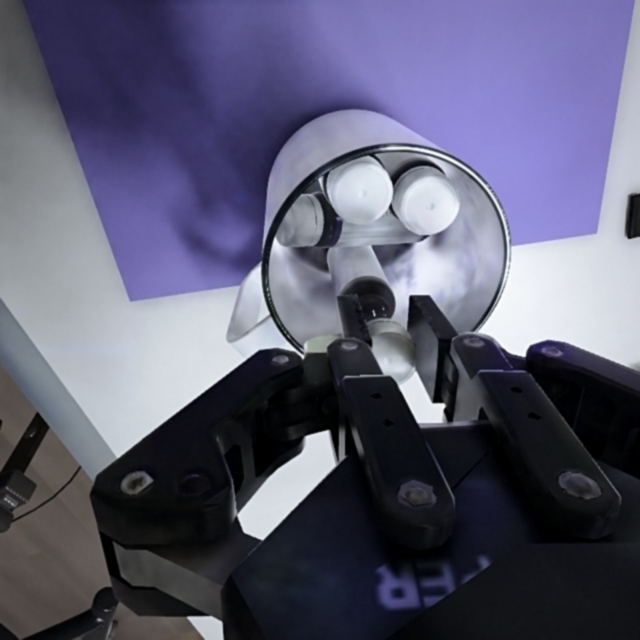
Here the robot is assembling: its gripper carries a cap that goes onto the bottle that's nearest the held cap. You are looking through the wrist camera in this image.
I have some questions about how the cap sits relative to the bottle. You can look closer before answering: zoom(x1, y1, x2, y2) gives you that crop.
zoom(290, 270, 430, 410)
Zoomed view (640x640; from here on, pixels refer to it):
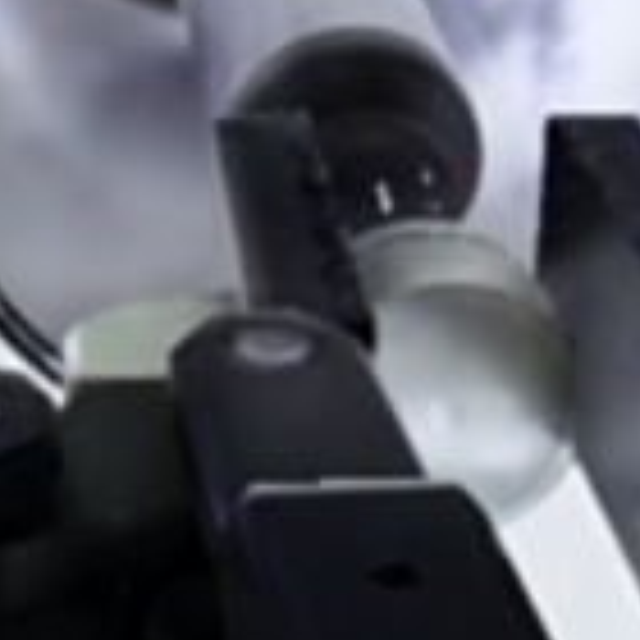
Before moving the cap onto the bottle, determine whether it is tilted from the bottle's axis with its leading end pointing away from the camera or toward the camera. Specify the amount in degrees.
Away, 9.9°
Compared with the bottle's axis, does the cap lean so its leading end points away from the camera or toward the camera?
Away
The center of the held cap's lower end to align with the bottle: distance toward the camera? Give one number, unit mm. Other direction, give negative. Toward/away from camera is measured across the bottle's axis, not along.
-0.4
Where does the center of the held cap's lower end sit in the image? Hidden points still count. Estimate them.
[416, 347]
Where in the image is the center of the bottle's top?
[372, 217]
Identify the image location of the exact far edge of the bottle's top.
[398, 290]
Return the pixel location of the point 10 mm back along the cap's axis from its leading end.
[439, 397]
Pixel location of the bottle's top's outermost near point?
[345, 140]
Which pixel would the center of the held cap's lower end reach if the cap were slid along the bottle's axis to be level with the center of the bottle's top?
[369, 214]
